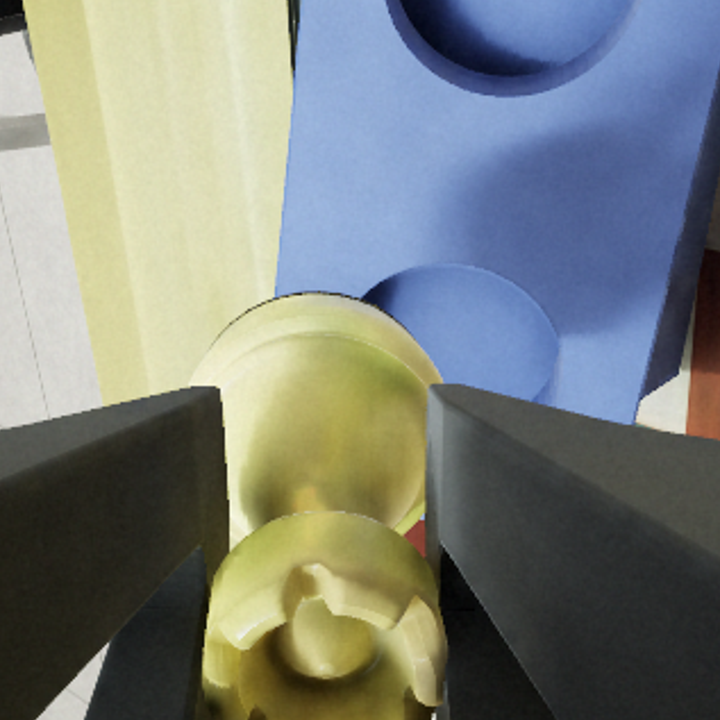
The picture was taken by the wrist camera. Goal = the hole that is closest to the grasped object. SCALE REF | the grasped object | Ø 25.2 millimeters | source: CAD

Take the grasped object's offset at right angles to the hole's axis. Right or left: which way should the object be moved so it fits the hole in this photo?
right
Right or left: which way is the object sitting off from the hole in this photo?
left
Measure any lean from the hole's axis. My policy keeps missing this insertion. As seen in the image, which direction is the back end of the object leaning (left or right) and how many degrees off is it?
Right, 10 degrees
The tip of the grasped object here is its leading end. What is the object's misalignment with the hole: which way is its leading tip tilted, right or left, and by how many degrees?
Left, 10 degrees
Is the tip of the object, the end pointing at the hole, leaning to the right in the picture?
No
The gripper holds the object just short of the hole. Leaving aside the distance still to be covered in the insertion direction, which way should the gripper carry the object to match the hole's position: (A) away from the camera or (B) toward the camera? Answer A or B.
A
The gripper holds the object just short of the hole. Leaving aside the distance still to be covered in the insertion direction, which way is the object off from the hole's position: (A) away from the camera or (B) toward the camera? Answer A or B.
B
